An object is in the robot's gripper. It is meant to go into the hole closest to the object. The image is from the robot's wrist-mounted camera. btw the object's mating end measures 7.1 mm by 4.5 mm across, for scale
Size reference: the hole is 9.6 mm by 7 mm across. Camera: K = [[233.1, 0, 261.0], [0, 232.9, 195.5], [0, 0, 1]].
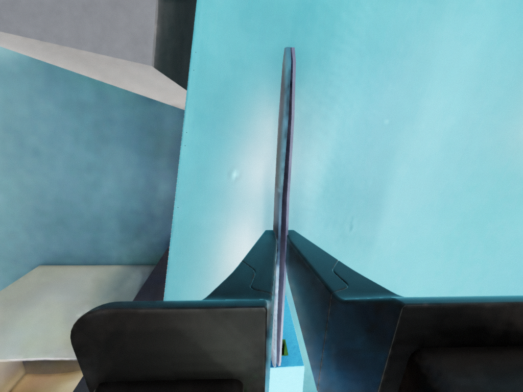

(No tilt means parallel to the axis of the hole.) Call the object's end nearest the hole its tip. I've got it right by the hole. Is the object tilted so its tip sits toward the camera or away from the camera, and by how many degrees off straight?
Tip away from the camera, 4°

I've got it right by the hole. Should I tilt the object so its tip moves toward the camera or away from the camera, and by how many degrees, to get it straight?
Tip toward the camera, 4°

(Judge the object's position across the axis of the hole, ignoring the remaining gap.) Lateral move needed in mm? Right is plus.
2.3 mm

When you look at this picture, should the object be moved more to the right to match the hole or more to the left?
right

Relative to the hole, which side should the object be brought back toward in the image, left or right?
Right

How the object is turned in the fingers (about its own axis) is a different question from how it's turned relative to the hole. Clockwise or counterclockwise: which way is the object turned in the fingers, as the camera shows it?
counterclockwise

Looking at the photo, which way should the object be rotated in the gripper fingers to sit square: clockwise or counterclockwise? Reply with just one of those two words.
clockwise

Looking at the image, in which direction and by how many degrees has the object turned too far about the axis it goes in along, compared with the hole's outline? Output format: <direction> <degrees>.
counterclockwise 9

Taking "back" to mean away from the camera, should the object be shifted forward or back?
back
